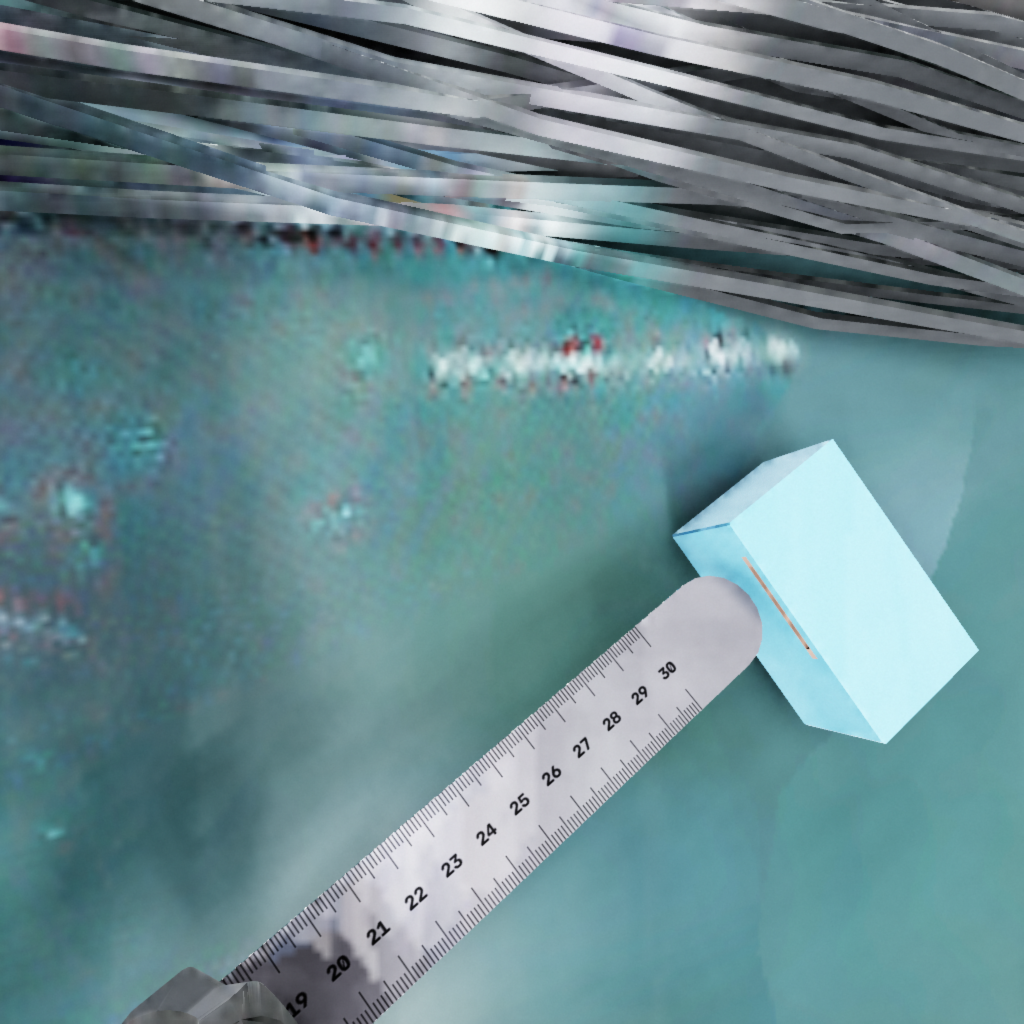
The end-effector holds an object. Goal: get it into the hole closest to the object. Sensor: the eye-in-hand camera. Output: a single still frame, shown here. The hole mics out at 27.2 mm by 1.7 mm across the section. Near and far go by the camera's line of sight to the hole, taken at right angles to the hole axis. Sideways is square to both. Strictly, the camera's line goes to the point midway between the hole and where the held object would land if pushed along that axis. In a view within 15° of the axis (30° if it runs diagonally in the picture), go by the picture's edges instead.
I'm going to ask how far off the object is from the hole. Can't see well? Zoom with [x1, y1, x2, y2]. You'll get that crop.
[400, 370, 870, 840]
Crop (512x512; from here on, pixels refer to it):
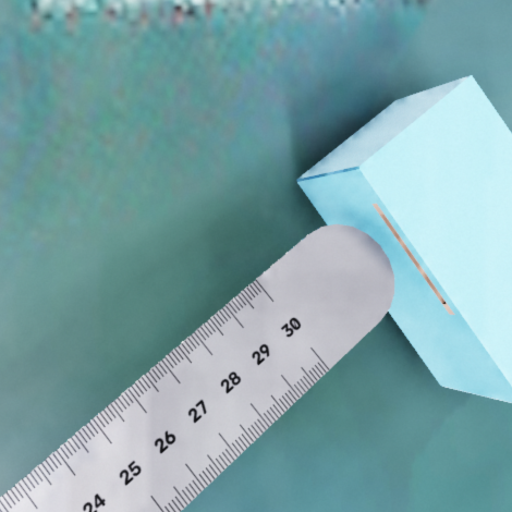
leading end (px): (379, 245)
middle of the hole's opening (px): (413, 259)
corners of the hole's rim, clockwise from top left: (379, 214), (383, 214), (446, 304), (442, 303)
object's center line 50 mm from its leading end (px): (236, 374)
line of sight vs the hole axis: 63.9°
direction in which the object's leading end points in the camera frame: [0.76, -0.55, 0.35]
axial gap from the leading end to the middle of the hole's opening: 3.1 mm
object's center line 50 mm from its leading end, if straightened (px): (229, 373)
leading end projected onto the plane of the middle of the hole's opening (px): (387, 237)

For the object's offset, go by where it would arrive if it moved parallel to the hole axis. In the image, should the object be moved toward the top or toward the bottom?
Bottom

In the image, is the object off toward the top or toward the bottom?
Top

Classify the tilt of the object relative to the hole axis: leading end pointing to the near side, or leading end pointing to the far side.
far side

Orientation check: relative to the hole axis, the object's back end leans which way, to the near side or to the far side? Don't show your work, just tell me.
near side

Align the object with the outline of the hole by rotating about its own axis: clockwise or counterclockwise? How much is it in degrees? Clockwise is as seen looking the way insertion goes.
clockwise, 11.0°
